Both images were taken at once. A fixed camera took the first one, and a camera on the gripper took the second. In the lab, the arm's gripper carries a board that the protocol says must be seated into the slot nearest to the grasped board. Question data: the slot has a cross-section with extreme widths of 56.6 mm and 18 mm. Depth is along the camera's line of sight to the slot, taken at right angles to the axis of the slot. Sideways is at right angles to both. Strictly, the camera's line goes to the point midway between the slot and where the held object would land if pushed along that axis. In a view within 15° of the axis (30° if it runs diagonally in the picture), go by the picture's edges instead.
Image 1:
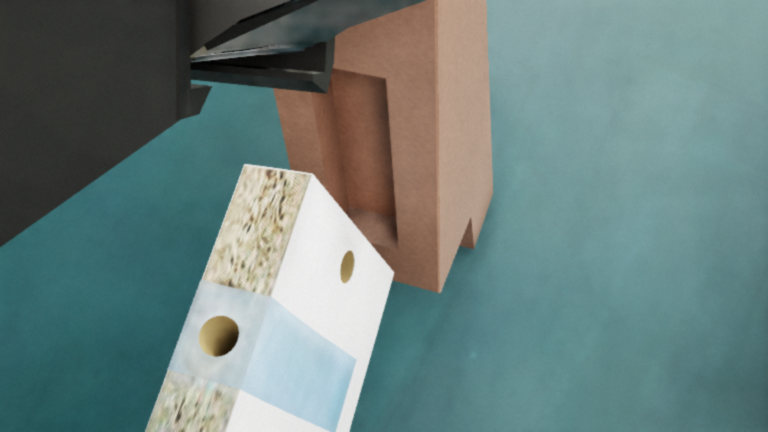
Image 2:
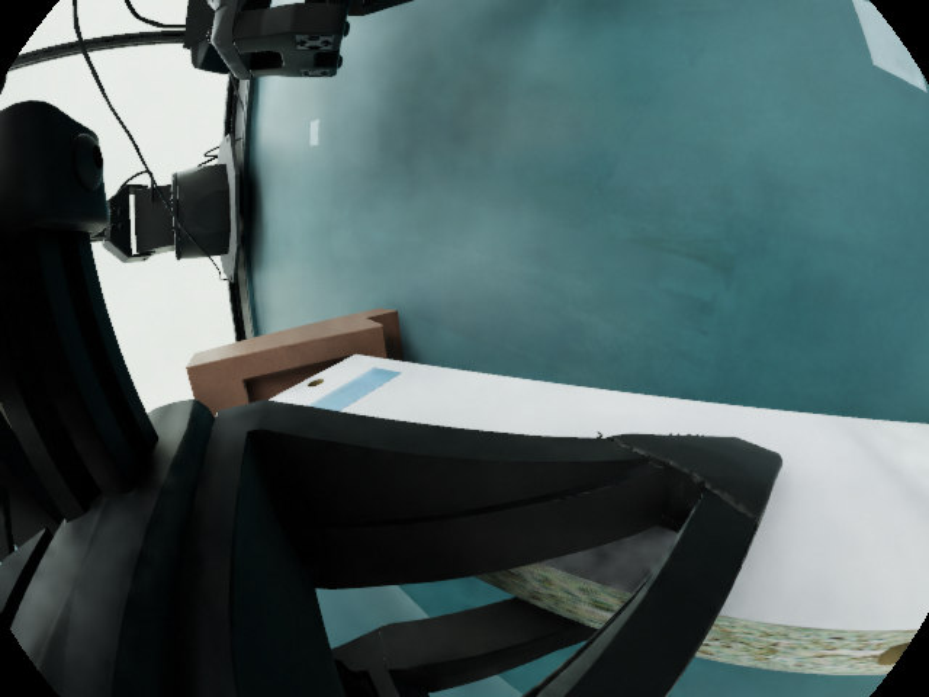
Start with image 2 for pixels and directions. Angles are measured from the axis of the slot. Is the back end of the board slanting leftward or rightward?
It slants rightward.
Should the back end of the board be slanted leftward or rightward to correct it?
It should be slanted leftward.
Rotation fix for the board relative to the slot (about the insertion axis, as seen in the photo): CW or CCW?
CW
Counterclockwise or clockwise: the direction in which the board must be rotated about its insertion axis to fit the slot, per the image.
clockwise
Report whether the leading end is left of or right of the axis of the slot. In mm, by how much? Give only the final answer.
0.9 mm right
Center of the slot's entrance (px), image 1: [357, 165]
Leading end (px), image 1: [328, 224]
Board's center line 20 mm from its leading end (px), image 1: [300, 309]
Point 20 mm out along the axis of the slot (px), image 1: [323, 228]
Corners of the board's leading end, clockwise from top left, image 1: [244, 163], [313, 172], [394, 271], [339, 262]
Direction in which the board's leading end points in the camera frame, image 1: [0.27, -0.90, 0.33]
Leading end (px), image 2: [312, 395]
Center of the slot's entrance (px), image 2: [304, 384]
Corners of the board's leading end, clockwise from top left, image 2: [251, 408], [355, 354], [364, 384], [266, 441]
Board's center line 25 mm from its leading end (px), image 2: [342, 407]
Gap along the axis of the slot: 17.8 mm
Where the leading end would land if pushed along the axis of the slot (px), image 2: [305, 383]
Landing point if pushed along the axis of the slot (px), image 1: [358, 168]
